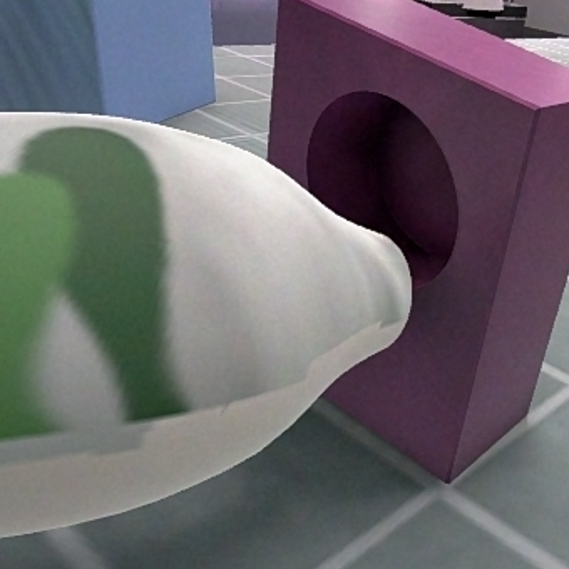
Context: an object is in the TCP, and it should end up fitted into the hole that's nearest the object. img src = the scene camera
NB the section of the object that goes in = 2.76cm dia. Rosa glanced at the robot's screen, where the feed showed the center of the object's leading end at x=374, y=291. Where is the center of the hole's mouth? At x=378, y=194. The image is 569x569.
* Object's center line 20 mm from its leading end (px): x=233, y=301
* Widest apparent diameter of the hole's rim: 207 px
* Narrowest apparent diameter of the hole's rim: 141 px
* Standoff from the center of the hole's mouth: 7.6 mm
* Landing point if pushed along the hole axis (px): x=413, y=273
